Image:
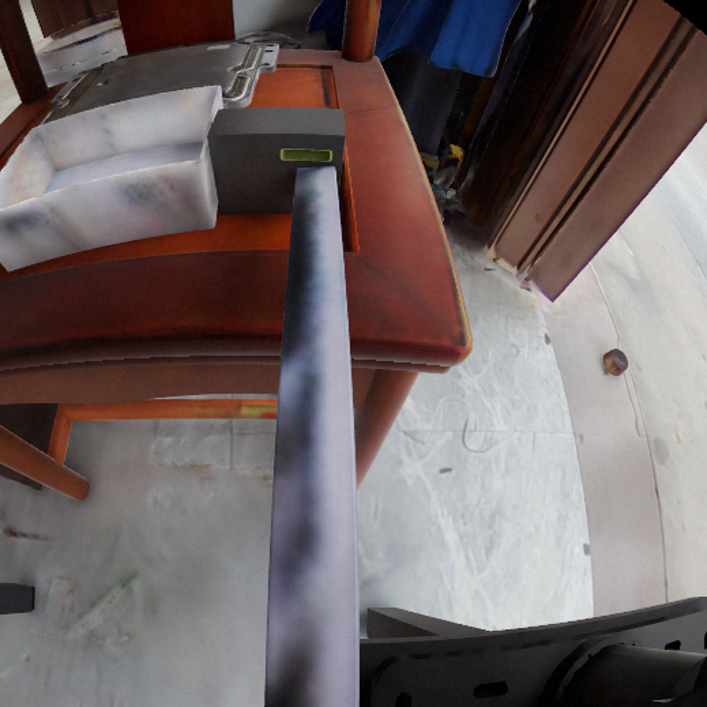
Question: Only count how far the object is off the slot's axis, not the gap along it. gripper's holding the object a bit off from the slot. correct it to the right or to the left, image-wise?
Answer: to the left
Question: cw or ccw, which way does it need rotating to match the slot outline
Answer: cw
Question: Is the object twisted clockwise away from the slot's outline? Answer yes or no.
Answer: No
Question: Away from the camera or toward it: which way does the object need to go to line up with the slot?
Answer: toward
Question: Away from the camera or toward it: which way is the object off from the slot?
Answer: away
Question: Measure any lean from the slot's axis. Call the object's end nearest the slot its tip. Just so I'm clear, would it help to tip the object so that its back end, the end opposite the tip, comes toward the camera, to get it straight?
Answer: No
